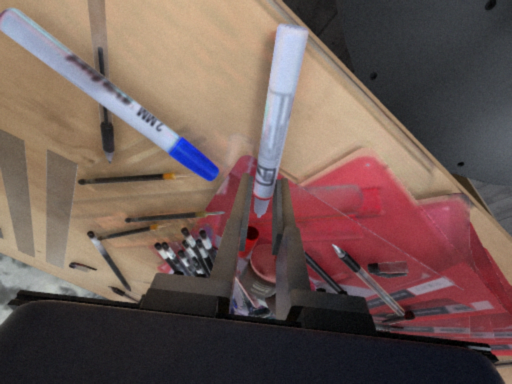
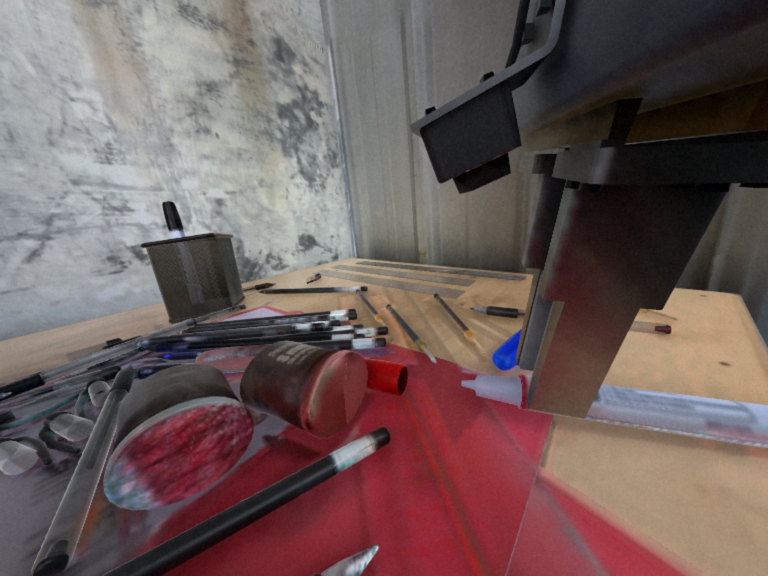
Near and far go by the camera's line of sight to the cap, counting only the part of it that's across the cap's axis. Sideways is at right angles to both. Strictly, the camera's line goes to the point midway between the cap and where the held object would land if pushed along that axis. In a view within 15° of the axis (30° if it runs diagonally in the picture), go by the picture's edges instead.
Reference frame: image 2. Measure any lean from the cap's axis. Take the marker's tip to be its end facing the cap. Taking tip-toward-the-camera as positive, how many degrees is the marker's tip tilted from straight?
9 degrees
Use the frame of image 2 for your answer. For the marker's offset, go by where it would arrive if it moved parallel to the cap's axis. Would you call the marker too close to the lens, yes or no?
Yes
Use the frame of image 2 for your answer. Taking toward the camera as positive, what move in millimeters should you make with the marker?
-3.3 mm
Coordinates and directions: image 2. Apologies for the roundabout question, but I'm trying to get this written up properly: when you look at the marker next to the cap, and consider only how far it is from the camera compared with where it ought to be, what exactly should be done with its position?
Move it farther from the camera
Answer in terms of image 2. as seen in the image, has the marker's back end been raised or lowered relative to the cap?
it's been raised.
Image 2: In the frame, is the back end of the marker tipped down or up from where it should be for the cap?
up
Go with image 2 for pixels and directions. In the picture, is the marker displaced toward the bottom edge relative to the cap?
No
